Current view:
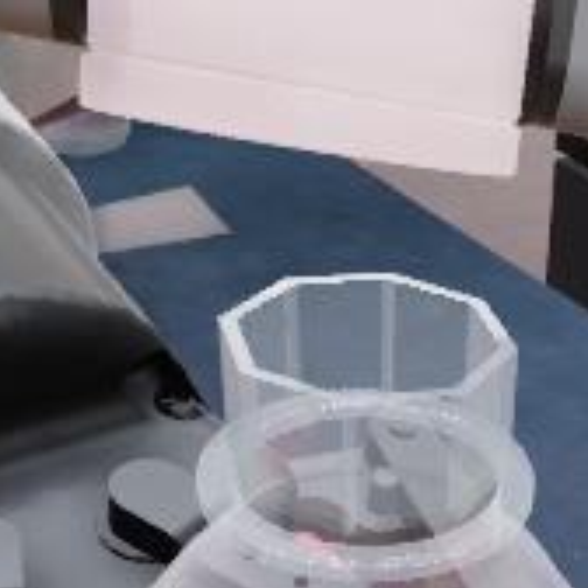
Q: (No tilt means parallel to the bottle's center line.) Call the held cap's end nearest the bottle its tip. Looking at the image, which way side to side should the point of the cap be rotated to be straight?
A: Right
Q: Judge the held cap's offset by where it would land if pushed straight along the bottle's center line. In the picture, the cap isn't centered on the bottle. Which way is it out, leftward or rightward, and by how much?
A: Leftward, 4.8 mm
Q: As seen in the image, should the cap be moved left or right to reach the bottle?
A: Right
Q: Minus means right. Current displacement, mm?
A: 4.8 mm
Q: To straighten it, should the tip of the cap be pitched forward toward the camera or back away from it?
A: The tip should be pitched back away from the camera.
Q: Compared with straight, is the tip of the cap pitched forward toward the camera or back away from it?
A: The tip is pitched forward toward the camera.
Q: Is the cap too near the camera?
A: Yes
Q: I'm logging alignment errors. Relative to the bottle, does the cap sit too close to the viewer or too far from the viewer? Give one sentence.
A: It sits too close to the viewer.
